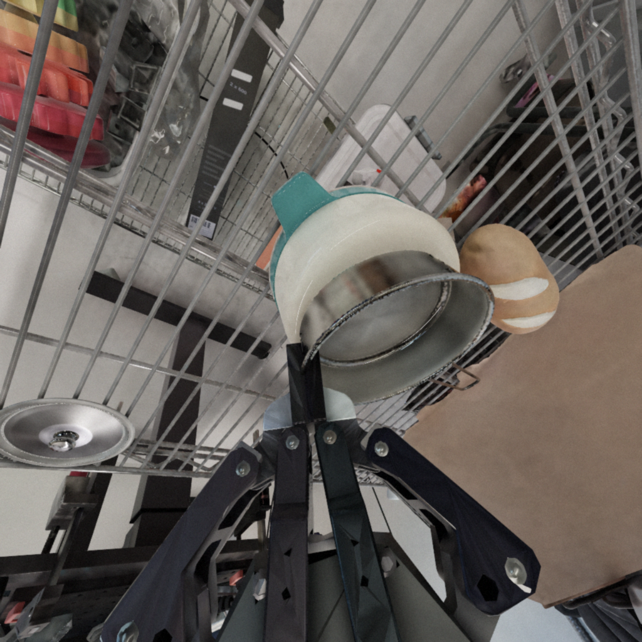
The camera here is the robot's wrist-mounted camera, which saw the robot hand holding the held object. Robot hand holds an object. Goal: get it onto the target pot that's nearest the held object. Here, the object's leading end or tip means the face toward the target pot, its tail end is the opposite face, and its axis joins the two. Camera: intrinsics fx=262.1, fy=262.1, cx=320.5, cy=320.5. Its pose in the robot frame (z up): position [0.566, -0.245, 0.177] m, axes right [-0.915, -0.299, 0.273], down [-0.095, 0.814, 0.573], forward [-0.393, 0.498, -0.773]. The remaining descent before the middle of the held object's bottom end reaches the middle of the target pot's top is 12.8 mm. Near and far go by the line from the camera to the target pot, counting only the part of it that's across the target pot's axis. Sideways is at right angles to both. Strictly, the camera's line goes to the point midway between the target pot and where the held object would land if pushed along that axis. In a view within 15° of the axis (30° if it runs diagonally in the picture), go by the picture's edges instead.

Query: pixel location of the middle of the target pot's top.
(380, 311)
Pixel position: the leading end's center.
(374, 315)
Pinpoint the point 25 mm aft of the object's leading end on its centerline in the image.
(394, 350)
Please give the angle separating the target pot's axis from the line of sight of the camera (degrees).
45 degrees
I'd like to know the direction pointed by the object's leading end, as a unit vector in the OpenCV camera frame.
[-0.29, -0.72, 0.63]
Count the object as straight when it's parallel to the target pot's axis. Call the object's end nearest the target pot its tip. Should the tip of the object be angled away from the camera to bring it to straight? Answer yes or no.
yes
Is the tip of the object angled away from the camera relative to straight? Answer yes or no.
no
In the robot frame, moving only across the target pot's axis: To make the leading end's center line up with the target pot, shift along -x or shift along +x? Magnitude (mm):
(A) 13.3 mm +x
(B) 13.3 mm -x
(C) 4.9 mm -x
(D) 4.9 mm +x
B
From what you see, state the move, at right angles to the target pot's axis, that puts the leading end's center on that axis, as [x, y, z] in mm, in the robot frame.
[-13.3, 4.1, 0.0]
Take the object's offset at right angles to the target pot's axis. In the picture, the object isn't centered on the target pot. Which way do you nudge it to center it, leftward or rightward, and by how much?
Rightward, 4.3 mm
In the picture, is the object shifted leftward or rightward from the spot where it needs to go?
It's shifted leftward.
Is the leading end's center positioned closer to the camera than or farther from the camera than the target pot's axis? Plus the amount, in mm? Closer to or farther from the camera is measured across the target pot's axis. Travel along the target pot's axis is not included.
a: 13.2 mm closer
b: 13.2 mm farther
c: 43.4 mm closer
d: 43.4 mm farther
a
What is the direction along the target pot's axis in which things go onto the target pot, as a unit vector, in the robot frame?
[0.00, 0.00, -1.00]
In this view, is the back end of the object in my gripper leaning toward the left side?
Yes
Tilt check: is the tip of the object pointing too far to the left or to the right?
right
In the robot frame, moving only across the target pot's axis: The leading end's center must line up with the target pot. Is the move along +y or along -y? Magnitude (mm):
+y, 4.1 mm
